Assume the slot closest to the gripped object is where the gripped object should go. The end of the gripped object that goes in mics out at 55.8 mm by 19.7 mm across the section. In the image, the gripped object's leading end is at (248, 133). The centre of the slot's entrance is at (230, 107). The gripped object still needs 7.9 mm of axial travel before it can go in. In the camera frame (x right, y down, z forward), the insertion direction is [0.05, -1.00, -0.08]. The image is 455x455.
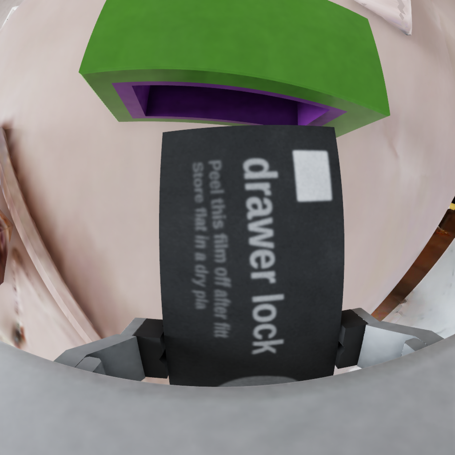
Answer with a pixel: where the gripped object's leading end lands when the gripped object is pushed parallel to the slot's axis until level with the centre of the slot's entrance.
(249, 112)
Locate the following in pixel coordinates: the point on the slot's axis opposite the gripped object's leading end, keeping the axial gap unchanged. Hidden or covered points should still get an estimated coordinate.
(229, 128)
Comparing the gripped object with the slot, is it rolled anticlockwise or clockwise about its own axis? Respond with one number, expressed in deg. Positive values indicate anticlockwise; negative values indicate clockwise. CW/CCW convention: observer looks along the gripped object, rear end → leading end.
9.6
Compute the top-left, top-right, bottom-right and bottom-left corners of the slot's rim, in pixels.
(131, 85), (330, 109), (298, 130), (145, 116)
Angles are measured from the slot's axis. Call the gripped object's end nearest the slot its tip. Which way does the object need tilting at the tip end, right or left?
Right
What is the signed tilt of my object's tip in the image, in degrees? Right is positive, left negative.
-4.6°
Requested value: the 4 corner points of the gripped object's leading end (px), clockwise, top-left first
(162, 128), (334, 127), (313, 143), (176, 145)
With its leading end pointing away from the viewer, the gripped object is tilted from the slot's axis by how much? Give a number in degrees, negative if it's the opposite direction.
0.2
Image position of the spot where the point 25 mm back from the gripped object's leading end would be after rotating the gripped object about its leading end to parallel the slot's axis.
(246, 206)
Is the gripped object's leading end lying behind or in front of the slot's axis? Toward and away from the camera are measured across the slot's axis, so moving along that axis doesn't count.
Behind
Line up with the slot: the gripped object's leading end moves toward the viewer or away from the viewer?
Toward
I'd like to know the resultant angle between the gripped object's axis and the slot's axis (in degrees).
4.6°
